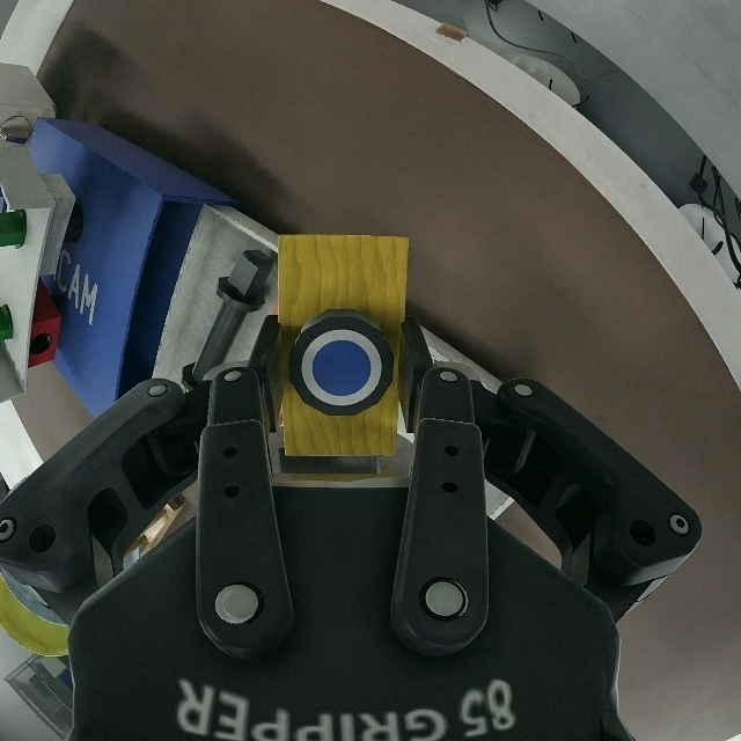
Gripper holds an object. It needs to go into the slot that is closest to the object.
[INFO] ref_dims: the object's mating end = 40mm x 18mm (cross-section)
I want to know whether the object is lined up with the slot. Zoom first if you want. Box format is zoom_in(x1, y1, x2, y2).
zoom_in(110, 200, 500, 590)
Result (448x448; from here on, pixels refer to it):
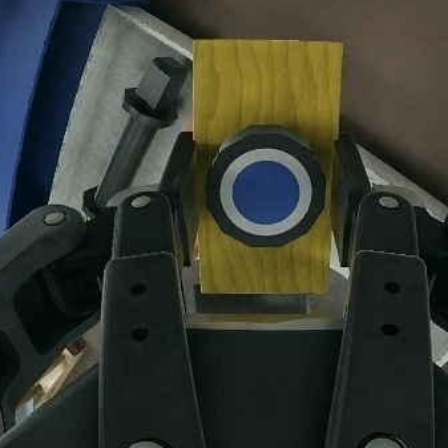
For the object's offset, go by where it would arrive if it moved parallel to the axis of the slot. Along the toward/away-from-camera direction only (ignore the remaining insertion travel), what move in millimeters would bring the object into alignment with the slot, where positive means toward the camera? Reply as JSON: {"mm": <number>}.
{"mm": 2}
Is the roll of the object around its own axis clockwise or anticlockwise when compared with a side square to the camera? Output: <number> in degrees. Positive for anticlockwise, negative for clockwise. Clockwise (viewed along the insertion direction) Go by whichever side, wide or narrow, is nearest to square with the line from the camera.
1
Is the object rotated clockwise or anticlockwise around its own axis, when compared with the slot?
Anticlockwise
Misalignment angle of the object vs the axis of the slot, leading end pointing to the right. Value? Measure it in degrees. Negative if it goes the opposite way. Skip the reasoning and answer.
-1
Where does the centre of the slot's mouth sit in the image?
(247, 298)
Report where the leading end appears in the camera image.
(264, 280)
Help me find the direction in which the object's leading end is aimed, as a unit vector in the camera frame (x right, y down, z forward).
[-0.03, 0.95, 0.32]
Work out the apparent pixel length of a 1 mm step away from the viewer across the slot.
1.5
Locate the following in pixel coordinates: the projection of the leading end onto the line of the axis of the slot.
(247, 283)
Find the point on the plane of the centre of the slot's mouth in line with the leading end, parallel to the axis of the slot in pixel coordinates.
(264, 295)
